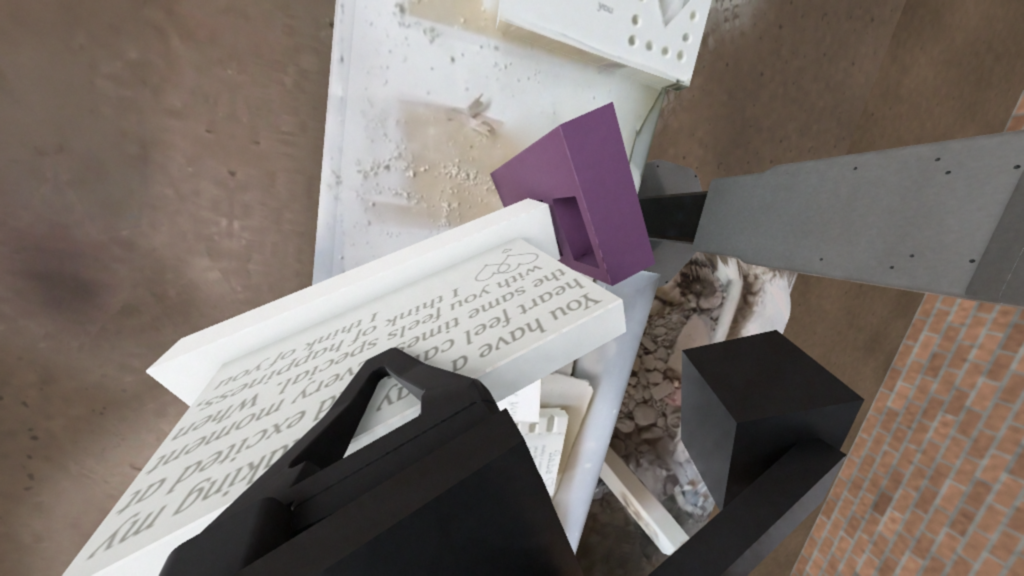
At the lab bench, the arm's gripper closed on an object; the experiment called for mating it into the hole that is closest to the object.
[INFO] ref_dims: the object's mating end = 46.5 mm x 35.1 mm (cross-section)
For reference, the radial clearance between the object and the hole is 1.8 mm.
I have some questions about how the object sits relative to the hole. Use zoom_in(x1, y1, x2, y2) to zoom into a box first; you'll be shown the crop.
zoom_in(350, 50, 660, 360)
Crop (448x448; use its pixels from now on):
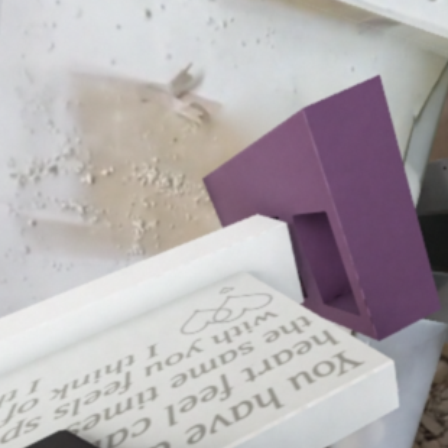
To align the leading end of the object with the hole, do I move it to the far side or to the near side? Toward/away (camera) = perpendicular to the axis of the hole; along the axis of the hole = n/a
Far side
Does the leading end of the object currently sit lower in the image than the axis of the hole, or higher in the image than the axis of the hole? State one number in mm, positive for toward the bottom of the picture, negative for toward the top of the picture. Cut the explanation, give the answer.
-0.2
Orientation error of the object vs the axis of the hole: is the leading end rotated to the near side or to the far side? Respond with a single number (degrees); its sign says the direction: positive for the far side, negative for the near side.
5
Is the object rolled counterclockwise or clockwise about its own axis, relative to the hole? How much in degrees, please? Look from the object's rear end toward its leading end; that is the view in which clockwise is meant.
Clockwise, 11°
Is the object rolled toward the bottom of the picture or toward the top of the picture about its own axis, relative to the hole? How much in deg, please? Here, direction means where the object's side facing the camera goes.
Down, 11°
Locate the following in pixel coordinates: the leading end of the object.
[281, 257]
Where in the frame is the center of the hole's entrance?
[281, 257]
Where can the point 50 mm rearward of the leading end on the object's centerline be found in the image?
[201, 291]
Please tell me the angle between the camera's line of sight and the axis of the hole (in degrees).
73°
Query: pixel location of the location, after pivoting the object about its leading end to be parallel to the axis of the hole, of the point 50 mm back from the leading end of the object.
[202, 295]
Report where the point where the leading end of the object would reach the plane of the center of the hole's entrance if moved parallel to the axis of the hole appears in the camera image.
[290, 253]
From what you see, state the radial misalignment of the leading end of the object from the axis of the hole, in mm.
17.3 mm
